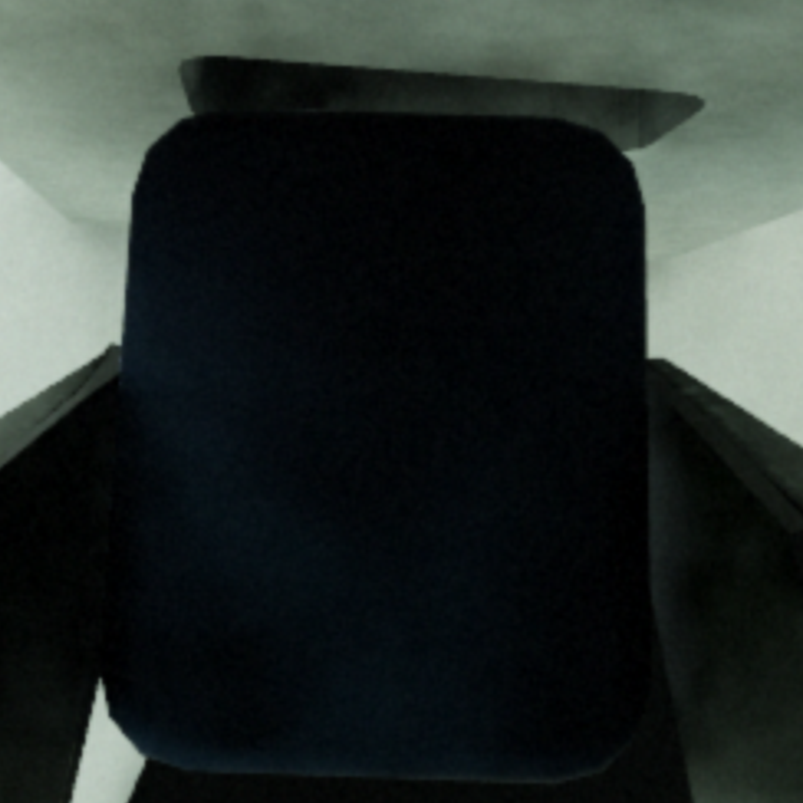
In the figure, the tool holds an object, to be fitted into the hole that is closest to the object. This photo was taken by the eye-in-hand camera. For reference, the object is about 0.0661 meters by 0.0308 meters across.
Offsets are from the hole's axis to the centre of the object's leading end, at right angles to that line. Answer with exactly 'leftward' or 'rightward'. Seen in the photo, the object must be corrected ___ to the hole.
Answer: rightward

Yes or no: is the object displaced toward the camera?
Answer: No

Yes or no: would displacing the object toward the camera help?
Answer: Yes

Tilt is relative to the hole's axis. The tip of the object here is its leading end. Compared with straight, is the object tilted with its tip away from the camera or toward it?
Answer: It's tilted with its tip toward the camera.

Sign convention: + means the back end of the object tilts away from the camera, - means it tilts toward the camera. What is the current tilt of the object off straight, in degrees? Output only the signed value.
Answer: +3
